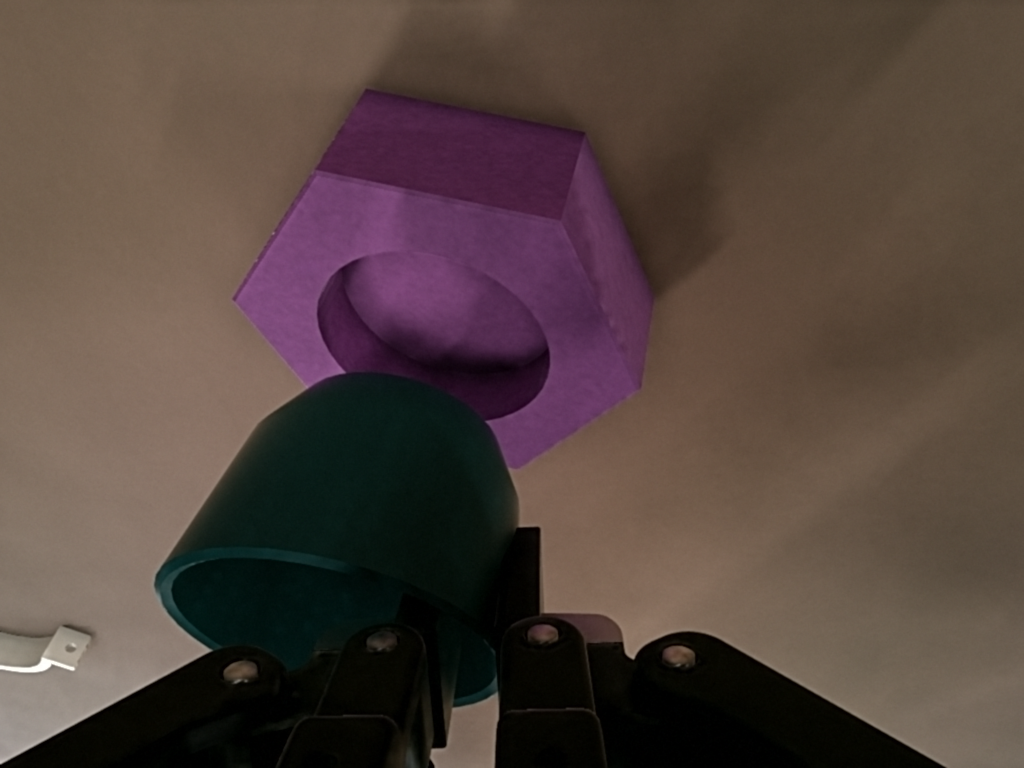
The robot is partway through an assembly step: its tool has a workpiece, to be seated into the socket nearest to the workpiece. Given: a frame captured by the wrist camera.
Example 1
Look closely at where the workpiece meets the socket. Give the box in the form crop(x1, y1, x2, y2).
crop(140, 180, 720, 760)
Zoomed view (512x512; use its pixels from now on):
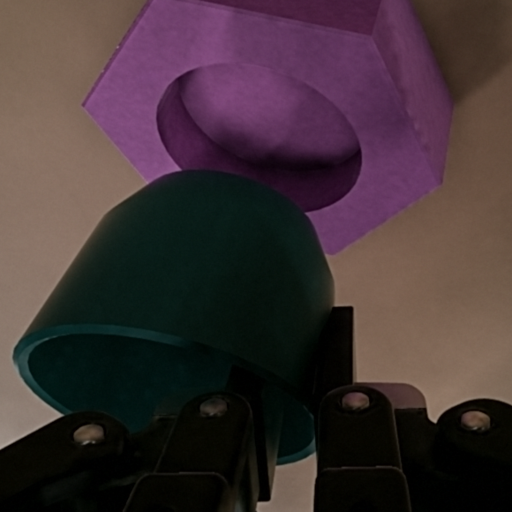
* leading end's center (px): (228, 229)
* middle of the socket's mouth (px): (257, 145)
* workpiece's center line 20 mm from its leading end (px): (205, 302)
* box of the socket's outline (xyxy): [156, 63, 361, 213]
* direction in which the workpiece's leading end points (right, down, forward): [0.17, -0.76, 0.62]
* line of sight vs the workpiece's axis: 57.3°
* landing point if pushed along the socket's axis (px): (265, 131)
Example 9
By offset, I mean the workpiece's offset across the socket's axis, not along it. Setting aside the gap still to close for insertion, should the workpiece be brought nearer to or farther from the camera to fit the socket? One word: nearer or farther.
farther
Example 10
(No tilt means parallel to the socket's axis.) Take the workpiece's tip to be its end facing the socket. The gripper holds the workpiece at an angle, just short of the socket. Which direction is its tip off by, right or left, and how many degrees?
Left, 2.4 degrees
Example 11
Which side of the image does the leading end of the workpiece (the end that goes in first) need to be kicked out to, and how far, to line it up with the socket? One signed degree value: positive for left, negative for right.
-2.4°
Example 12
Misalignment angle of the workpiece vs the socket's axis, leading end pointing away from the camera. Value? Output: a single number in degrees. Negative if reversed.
-1.2
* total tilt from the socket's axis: 2.7°
